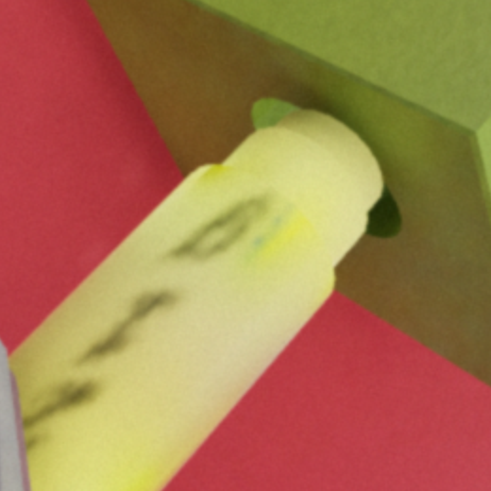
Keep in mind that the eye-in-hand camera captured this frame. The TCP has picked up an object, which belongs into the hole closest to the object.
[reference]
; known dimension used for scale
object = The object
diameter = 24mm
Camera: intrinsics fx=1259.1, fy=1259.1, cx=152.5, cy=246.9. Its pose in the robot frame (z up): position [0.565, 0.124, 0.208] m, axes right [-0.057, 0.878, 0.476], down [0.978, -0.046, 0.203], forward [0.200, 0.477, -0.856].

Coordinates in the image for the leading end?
x=329, y=160
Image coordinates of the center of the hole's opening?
x=324, y=169
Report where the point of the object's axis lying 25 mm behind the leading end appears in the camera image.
x=218, y=279
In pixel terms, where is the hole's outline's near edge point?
x=349, y=143
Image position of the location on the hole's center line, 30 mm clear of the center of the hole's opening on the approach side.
x=186, y=318
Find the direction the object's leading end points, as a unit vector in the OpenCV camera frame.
[0.63, -0.64, 0.44]
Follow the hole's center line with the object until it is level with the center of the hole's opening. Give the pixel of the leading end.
x=339, y=148
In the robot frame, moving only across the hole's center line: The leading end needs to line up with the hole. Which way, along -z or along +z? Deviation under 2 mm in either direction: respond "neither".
-z
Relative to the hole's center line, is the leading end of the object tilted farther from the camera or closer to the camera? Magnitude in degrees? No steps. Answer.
14 deg farther
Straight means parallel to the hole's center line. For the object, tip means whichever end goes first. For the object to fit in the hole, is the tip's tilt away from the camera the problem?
Yes
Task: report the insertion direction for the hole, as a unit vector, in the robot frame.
[-0.69, 0.73, 0.00]
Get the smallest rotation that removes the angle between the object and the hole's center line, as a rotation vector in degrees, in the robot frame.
[9, 8, 7]
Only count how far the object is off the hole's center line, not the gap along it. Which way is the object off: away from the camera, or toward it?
toward
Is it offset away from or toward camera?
Toward
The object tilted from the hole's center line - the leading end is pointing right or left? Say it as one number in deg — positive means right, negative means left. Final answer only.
0
